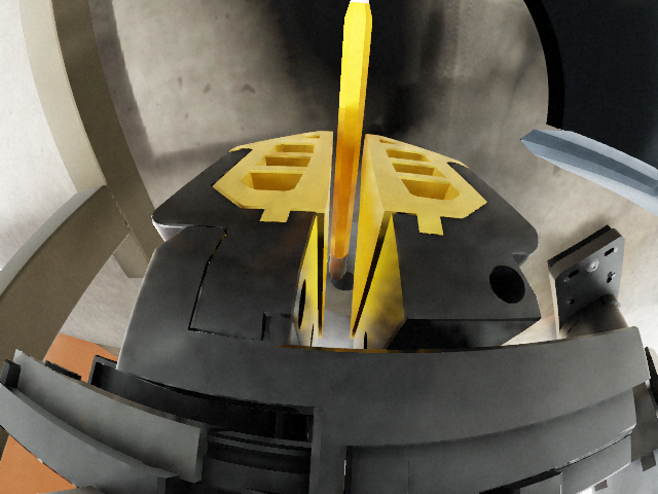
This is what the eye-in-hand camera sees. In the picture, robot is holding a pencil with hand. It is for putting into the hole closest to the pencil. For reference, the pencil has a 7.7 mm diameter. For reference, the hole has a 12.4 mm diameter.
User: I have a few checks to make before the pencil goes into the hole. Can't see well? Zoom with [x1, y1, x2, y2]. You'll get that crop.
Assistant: [260, 210, 370, 320]
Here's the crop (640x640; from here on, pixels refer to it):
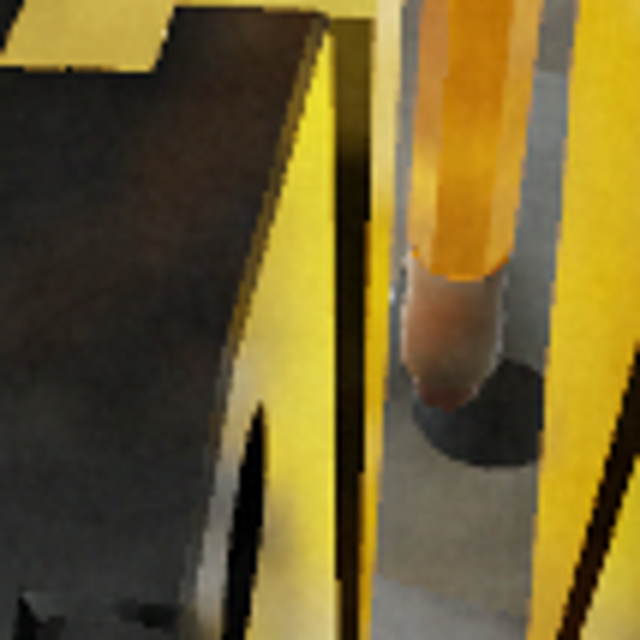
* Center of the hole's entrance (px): [489, 410]
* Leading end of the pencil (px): [446, 386]
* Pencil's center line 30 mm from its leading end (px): [473, 94]
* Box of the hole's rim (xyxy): [411, 355, 565, 469]
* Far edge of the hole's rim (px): [498, 356]
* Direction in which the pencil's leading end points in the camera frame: [-0.04, 0.74, 0.68]

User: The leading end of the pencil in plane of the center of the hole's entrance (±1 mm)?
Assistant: Yes
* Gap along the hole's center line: 0.2 mm
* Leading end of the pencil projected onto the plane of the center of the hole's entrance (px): [445, 388]

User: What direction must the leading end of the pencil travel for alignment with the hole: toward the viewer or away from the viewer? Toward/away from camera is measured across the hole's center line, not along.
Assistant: Toward

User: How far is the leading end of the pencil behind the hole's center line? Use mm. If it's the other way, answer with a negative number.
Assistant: 1.5

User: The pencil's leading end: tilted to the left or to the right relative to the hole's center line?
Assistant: Right
